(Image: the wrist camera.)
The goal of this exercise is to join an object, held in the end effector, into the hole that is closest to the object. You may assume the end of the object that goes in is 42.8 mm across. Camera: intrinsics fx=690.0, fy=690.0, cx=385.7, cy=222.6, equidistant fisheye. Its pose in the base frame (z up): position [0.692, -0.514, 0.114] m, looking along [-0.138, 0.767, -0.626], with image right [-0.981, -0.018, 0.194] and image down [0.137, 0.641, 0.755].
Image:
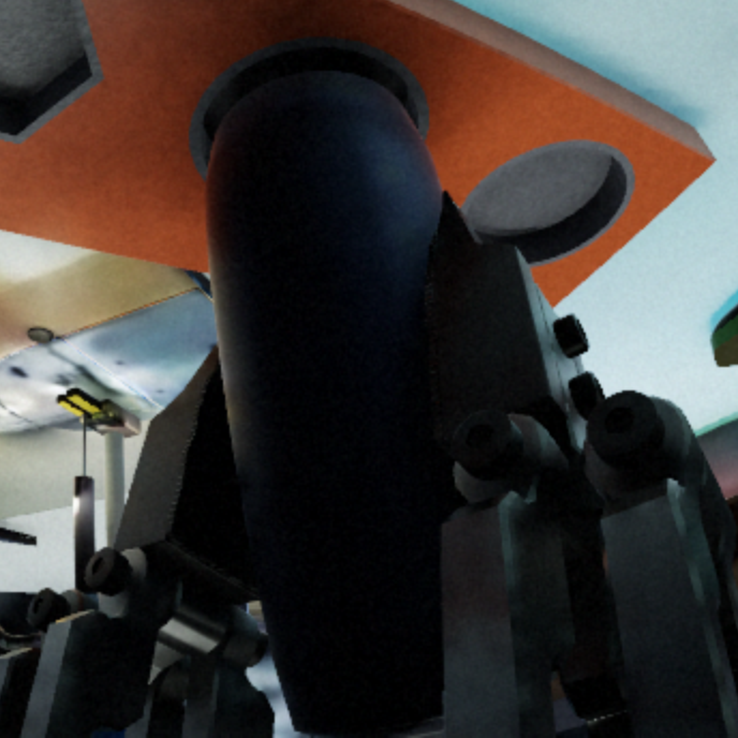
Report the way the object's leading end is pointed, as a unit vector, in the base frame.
[0.00, 0.00, -1.00]

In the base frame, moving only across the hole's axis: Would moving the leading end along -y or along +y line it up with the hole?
-y

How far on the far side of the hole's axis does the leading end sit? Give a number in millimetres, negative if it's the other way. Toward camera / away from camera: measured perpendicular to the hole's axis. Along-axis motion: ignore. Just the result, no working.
2

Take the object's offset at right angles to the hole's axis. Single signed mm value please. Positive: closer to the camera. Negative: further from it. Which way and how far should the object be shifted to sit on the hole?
2

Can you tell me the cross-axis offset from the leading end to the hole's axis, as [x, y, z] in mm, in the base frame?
[0.3, -2.3, 0.0]

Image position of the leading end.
x=313, y=146

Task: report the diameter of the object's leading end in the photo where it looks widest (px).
200 px

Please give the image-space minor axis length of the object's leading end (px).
145 px

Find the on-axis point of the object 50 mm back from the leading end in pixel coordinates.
x=353, y=367

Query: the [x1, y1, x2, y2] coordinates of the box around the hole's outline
[200, 47, 418, 211]

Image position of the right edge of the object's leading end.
x=411, y=129

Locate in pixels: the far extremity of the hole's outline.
x=323, y=209

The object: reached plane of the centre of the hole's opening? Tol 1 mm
yes

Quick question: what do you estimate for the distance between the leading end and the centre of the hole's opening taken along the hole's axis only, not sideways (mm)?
0 mm

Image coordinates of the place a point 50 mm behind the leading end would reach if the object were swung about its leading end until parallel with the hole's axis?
x=354, y=367

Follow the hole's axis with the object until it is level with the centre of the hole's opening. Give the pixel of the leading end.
x=313, y=146

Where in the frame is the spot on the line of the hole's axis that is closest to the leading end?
x=310, y=138
